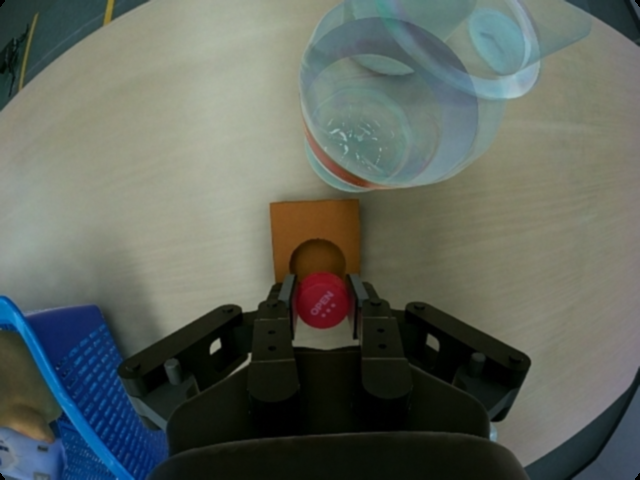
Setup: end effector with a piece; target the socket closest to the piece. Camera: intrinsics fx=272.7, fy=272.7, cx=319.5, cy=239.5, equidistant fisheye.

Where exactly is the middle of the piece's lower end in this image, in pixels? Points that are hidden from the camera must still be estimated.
x=322, y=295
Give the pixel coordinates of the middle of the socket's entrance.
x=317, y=266
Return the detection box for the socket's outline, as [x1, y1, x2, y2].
[289, 238, 346, 293]
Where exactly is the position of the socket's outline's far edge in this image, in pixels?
x=319, y=293
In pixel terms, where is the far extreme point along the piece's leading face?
x=323, y=317
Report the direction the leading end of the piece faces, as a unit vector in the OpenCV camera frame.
[-0.01, -0.23, 0.97]
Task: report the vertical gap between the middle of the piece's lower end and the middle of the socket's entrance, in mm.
14.5 mm
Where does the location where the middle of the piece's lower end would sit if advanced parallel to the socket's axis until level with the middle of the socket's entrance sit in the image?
x=321, y=287
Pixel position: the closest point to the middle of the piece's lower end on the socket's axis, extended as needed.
x=317, y=273
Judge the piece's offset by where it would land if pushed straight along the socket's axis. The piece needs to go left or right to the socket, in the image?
Left
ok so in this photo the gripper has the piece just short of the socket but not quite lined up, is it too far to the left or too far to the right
too far to the right
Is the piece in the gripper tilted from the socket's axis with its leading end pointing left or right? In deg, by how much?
right, 1 degree
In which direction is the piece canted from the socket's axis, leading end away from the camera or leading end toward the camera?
toward
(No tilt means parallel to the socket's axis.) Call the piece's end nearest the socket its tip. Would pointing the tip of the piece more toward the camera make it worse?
Yes
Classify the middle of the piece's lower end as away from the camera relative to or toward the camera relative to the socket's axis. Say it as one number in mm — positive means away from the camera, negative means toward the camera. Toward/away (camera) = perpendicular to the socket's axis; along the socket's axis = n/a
13.3
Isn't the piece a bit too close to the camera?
No
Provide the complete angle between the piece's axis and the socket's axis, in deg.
4 degrees
